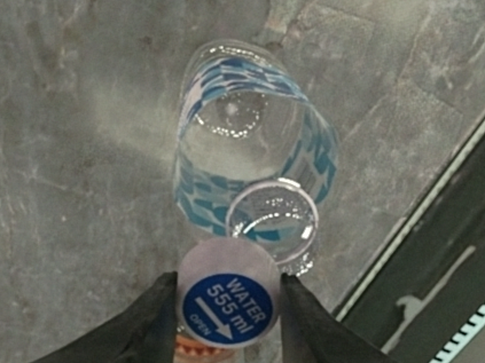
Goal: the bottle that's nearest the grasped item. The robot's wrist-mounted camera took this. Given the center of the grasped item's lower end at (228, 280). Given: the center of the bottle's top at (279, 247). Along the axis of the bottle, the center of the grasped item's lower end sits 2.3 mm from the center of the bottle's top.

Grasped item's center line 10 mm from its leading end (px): (228, 300)
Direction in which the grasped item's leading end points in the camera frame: [0.01, -0.54, 0.84]
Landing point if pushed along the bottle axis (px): (228, 275)
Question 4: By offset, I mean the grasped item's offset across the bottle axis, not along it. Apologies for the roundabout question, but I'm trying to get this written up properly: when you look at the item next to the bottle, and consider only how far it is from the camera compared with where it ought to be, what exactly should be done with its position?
Move it closer to the camera
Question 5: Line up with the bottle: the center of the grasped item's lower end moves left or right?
Right
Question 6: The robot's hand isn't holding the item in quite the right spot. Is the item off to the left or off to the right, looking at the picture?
It's off to the left.
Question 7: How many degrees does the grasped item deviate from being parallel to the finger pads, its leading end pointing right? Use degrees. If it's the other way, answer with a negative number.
0
